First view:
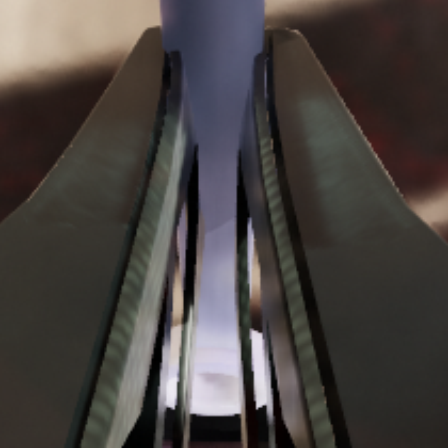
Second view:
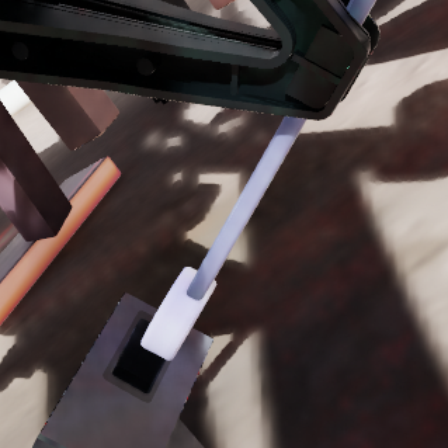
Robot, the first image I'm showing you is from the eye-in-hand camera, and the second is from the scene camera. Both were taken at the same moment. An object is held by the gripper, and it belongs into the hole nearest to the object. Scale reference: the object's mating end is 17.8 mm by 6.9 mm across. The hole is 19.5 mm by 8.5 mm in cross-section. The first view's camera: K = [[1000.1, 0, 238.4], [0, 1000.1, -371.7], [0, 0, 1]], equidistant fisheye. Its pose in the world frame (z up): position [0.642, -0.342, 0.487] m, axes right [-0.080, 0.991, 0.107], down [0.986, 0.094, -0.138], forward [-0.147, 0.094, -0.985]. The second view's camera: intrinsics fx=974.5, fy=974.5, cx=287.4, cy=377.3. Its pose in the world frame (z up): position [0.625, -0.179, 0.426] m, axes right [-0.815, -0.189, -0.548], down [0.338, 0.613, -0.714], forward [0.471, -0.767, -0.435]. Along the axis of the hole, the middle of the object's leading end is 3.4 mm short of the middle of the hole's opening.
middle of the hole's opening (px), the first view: (212, 417)
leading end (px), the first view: (214, 397)
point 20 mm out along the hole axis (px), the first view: (228, 359)
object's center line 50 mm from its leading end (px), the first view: (208, 204)
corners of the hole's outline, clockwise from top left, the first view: (145, 390), (276, 393), (280, 442), (144, 439)
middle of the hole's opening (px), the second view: (144, 354)
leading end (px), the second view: (159, 347)
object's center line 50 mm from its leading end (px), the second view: (280, 135)
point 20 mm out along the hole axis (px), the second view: (182, 283)
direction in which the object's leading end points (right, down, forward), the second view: [-0.48, 0.70, 0.53]
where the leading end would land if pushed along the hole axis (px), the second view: (153, 359)
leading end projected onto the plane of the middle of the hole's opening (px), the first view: (211, 406)
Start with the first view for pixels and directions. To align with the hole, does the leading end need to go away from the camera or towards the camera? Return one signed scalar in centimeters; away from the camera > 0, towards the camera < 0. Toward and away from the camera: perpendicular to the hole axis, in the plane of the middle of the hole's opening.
-0.18
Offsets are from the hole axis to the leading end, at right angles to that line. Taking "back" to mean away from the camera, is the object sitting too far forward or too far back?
too far back
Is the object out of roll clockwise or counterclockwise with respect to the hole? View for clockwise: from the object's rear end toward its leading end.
clockwise
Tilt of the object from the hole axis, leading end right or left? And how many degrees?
right, 6.7 degrees
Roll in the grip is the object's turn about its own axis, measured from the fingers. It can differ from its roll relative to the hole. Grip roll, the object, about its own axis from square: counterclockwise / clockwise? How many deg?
clockwise, 1.3 degrees
